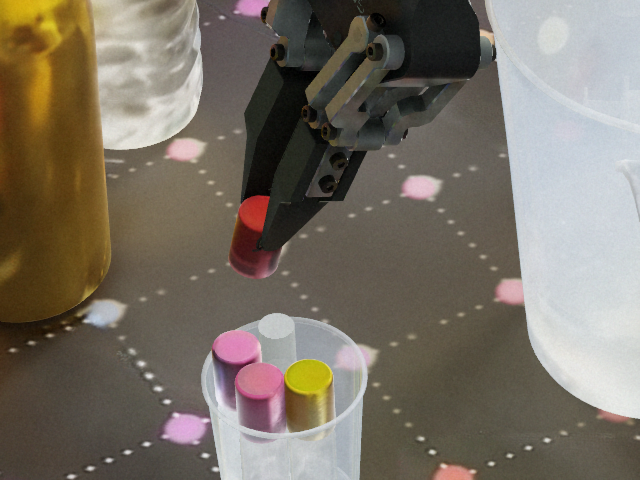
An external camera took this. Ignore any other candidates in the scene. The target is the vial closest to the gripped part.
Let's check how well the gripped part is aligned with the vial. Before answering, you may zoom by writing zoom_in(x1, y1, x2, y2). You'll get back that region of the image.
zoom_in(140, 170, 390, 420)
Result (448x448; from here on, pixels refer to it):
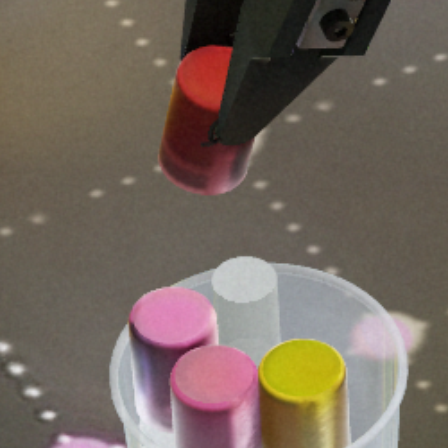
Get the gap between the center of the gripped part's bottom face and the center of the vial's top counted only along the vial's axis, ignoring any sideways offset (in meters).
0.034 m
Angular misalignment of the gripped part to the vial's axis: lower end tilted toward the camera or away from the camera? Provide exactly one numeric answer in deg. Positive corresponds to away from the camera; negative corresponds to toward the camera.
5
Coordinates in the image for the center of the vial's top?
[244, 279]
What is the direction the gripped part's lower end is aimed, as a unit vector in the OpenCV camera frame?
[-0.17, 0.67, 0.72]
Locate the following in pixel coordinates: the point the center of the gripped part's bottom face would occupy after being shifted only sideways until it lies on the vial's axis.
[236, 152]
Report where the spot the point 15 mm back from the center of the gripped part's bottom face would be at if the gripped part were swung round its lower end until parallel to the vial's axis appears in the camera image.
[198, 102]
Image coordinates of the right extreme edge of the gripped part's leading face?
[247, 164]
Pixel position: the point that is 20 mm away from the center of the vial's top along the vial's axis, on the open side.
[239, 204]
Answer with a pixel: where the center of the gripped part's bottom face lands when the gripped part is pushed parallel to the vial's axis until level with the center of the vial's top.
[211, 288]
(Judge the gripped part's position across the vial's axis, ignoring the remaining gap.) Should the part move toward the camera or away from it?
away
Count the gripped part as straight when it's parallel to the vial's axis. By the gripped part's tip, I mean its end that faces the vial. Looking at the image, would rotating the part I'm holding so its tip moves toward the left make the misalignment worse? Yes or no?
Yes
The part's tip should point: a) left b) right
b
